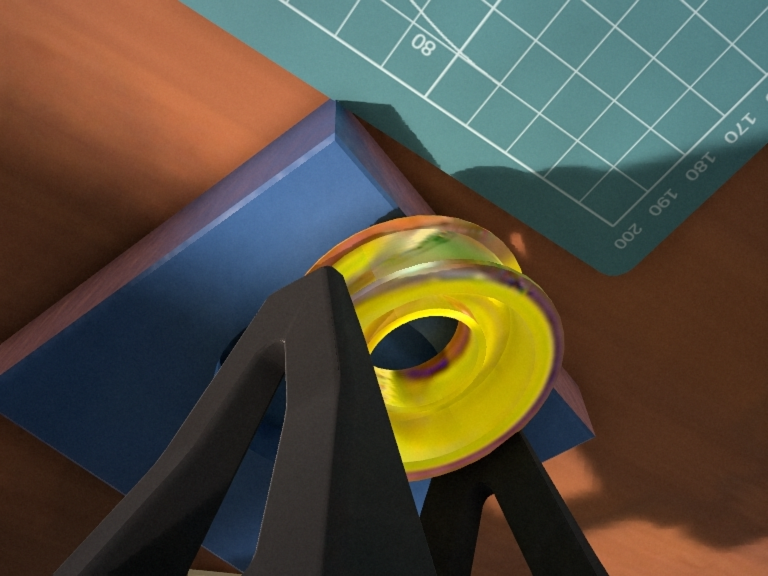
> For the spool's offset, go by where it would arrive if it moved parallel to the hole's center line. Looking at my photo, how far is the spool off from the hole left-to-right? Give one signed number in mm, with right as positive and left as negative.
+15.6 mm
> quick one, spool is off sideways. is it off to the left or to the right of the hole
to the right
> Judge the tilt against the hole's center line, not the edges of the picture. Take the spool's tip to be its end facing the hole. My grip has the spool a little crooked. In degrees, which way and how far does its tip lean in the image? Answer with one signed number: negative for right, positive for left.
13°
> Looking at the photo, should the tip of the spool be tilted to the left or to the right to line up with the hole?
To the right.
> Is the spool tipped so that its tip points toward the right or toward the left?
Its tip points toward the left.
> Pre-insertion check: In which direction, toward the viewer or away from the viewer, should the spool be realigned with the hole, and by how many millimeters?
Away from the viewer, 25.0 mm
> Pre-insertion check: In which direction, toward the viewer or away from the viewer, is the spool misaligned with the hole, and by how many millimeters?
Toward the viewer, 25.0 mm
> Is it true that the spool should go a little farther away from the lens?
Yes
